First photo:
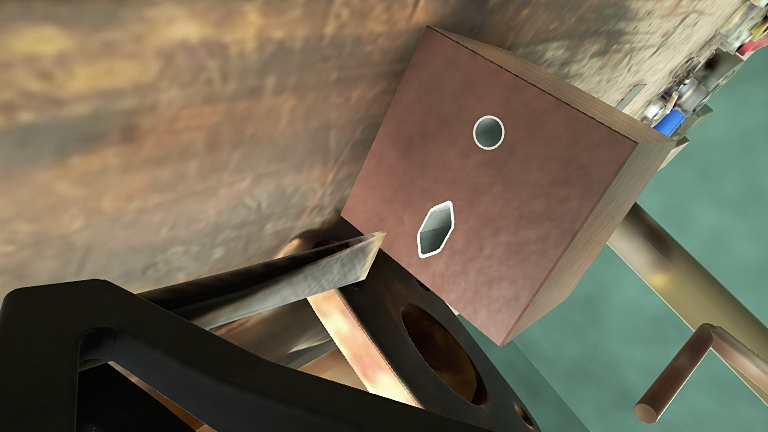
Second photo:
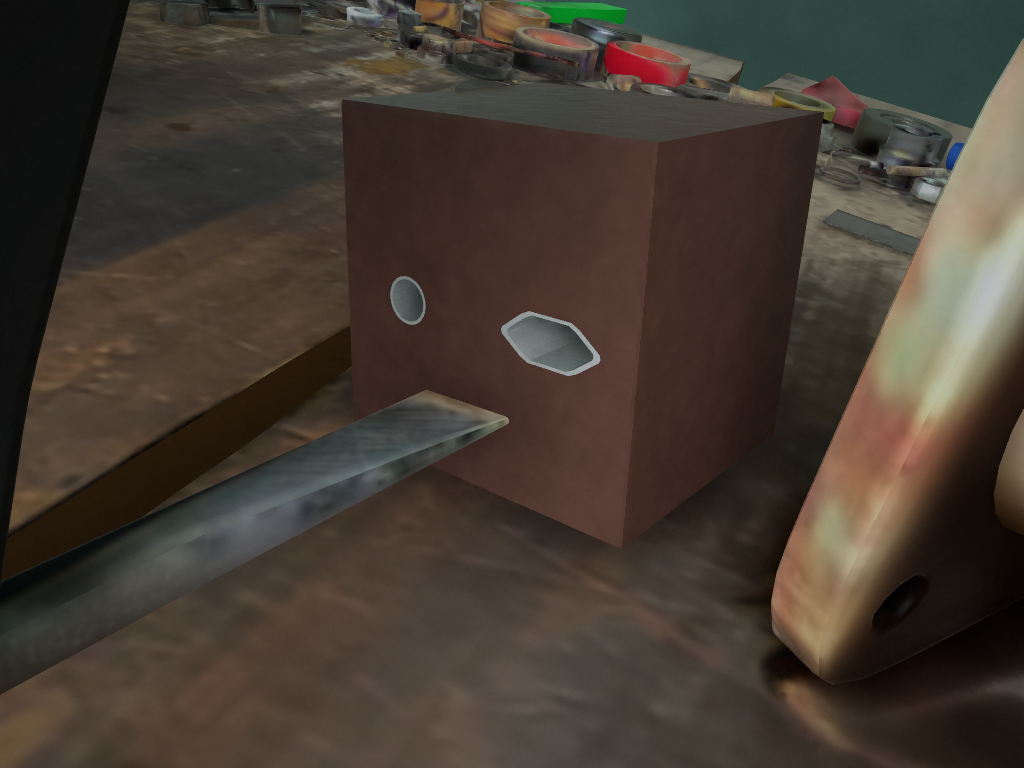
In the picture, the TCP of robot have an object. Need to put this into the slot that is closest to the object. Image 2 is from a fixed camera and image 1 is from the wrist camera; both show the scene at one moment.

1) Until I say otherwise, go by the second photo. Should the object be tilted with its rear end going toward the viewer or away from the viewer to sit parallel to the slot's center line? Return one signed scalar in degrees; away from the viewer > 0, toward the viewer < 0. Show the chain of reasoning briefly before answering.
If it were straight, the object would be seen about 47° from end-on
It's seen about 47° from end-on
Its rear end leans 47 - 47 = 0°
Answer: 0

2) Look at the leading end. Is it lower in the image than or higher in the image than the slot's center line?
Lower

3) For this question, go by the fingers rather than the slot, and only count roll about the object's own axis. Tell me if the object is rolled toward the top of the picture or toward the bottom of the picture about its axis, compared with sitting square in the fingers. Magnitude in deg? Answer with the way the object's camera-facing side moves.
Down, 1°

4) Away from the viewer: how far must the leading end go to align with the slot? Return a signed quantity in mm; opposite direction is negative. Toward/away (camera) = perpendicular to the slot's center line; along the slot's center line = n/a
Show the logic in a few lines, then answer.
The second photo: leading end at [465, 406], slot at [548, 343]
The first photo: leading end at [374, 255], slot at [435, 230]
Let g be the gap along the axis, d the offset away from the second photo's camera, and s the offset downward in the second photo
s ≈ 3.9 mm
In the second photo it looks 15.0 mm out along the axis: 0.65 g + 0.76 d - 0.01 s = 15.0
In the first photo it looks 2.2 mm across the axis (down is positive): -0.97 d - 0.26 s = 2.2
Solving: g = 27.0 mm, d = -3.3 mm
Answer: 3.3

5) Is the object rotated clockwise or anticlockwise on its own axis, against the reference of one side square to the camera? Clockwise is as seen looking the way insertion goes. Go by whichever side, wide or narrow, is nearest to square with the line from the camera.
Clockwise

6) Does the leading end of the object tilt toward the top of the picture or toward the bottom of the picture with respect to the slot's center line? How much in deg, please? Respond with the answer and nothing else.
Up, 1°
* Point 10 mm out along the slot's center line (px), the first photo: [418, 234]
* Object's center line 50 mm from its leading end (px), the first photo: [223, 298]
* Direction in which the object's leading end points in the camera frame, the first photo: [0.60, -0.12, 0.79]
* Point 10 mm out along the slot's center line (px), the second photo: [512, 358]
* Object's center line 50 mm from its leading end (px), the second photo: [166, 554]
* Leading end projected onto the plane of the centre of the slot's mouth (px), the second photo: [571, 358]
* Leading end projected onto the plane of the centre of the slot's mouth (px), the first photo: [424, 240]
